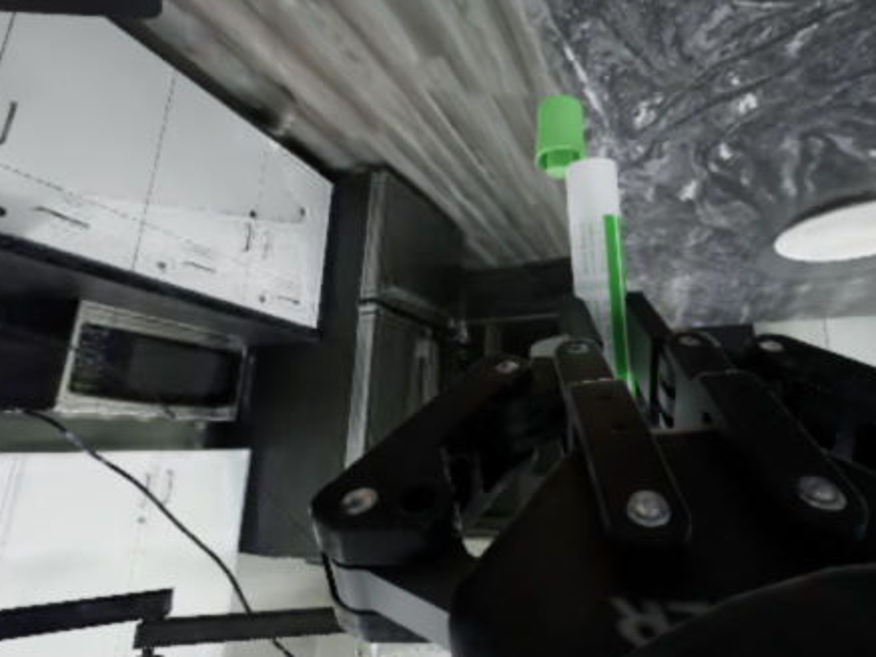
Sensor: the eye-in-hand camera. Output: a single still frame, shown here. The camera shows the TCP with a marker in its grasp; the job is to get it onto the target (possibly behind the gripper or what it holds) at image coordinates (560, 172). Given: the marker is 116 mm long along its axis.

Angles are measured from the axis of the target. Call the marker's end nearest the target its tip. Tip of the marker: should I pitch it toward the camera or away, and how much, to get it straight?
Away, 13°
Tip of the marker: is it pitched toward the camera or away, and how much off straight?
Toward, 13°
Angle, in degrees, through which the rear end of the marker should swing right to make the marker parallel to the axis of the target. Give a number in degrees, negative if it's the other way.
-3
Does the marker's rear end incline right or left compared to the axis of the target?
Right
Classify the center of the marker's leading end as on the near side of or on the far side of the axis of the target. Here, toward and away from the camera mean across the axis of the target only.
Near side
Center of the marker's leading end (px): (590, 165)
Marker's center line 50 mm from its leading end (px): (602, 312)
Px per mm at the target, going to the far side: 1.4
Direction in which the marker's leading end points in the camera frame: [-0.07, -1.00, 0.06]
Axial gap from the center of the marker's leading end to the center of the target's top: 5 mm
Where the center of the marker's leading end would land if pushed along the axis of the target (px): (589, 151)
